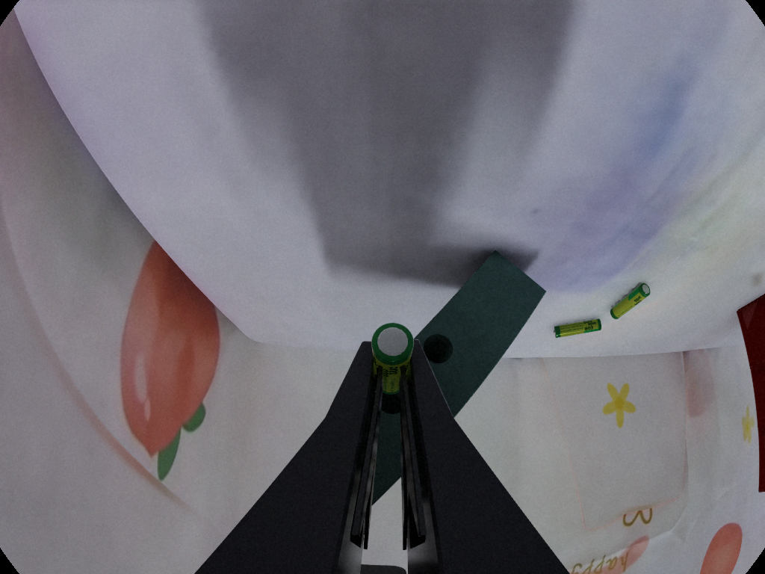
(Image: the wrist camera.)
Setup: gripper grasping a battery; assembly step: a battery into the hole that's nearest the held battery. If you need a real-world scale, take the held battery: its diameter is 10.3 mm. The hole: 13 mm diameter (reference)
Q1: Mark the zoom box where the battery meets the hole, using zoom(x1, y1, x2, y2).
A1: zoom(340, 340, 440, 440)
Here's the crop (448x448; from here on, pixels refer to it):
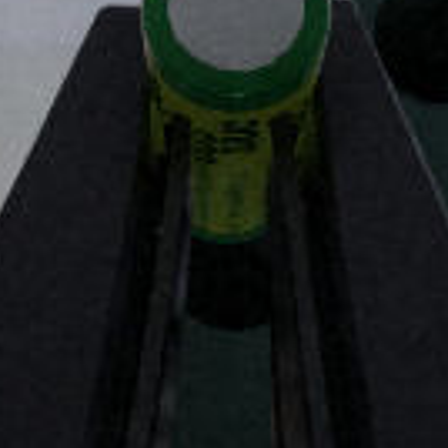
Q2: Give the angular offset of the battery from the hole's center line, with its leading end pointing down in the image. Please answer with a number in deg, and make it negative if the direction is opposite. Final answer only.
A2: 1.4
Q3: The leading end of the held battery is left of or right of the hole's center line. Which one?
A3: Left
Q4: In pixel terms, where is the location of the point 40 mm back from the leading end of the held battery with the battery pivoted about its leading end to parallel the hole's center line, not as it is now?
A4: (285, 44)
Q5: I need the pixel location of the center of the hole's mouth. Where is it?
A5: (234, 258)
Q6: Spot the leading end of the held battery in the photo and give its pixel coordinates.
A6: (226, 185)
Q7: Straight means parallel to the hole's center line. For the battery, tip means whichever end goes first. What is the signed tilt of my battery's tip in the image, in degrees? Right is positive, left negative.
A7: 4.0°
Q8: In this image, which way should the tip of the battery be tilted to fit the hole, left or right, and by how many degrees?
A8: Left, 4.0 degrees
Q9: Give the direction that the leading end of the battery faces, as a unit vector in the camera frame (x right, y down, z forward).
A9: [0.01, 0.50, 0.87]
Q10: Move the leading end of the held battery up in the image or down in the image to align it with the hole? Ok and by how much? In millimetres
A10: Down, 4.4 mm
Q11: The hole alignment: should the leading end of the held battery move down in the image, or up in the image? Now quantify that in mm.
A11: Down, 4.4 mm
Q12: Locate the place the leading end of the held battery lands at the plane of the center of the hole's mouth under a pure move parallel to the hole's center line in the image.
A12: (216, 210)
